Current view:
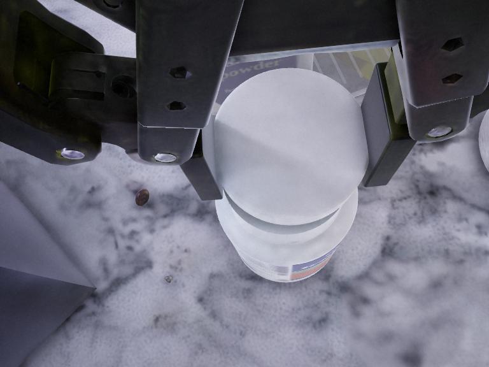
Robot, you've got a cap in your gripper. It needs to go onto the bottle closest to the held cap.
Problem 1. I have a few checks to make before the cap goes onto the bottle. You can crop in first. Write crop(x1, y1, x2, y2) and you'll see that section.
crop(180, 60, 420, 300)
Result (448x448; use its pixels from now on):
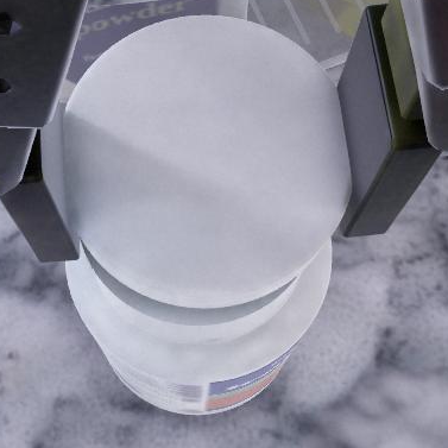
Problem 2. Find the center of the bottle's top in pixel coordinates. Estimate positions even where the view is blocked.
(196, 205)
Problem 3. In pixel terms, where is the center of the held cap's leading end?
(202, 170)
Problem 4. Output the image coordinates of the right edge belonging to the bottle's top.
(320, 206)
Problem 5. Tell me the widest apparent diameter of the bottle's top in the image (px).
244
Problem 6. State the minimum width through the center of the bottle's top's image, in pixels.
225
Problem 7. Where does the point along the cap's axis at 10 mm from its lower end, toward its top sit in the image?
(204, 149)
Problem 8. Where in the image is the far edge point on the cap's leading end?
(203, 43)
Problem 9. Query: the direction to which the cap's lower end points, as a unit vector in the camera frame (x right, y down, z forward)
[0.06, 0.26, 0.96]
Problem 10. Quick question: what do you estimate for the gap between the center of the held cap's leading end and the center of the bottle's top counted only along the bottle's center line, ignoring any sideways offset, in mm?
2
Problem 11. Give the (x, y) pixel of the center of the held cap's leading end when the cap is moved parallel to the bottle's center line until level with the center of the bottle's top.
(202, 175)
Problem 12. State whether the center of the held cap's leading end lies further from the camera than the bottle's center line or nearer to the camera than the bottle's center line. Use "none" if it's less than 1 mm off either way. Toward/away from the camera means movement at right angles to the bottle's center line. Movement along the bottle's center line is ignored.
Further
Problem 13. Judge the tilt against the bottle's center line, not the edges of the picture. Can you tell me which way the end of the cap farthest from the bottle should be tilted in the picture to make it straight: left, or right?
Left
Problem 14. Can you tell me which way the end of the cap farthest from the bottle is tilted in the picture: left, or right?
Right
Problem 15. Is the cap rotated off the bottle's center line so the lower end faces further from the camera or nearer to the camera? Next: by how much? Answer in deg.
3 deg further
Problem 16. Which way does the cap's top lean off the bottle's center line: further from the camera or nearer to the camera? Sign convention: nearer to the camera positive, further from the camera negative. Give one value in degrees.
+3
